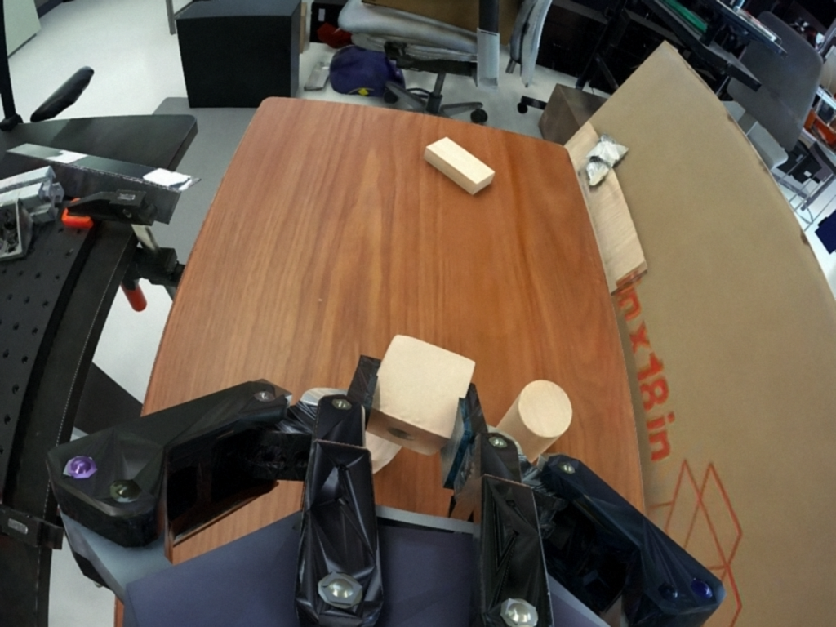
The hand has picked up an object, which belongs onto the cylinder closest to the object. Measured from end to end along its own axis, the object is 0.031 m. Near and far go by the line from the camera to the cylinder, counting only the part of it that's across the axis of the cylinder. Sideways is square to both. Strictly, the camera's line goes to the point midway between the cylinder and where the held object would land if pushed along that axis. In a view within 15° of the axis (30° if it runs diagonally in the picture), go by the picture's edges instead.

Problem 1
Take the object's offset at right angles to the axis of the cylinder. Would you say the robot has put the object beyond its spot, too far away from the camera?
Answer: Yes
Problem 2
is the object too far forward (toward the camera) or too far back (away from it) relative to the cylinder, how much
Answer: too far back, 4 mm
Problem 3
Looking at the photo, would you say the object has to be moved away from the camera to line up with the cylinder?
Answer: No
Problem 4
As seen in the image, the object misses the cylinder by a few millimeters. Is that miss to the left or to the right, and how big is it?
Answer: To the right, 8 mm
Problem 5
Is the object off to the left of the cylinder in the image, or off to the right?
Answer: It's off to the right.
